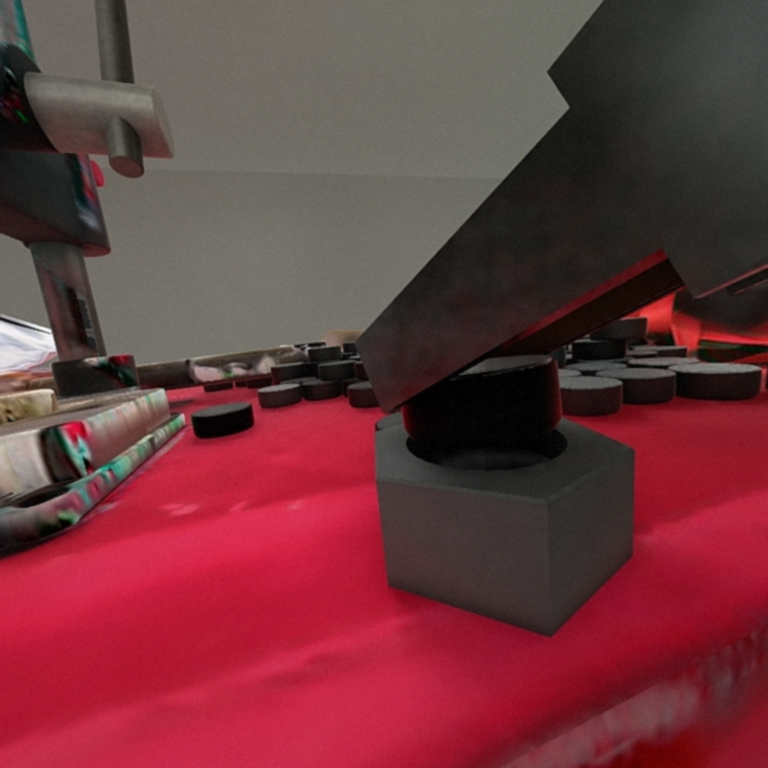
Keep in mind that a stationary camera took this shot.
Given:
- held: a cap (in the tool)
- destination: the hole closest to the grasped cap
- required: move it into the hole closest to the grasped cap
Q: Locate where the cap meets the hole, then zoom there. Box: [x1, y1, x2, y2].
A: [330, 280, 620, 570]
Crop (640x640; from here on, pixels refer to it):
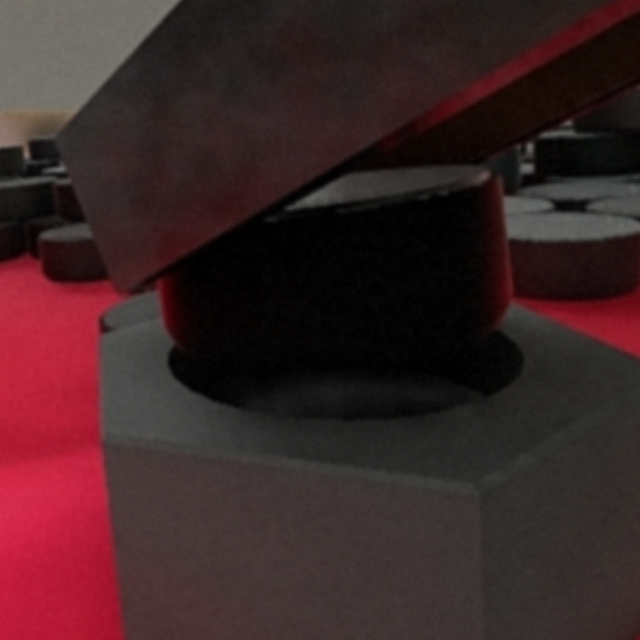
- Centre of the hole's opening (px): (333, 348)
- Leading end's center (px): (328, 319)
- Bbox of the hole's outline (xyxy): [167, 302, 522, 419]
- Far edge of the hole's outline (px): (329, 302)
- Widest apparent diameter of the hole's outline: 355 px
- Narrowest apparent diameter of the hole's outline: 118 px
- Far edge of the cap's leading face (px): (327, 285)
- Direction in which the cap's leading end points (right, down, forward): [0.16, 0.98, 0.10]
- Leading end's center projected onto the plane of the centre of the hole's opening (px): (330, 348)

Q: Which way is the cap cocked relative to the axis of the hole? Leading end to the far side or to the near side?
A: Near side
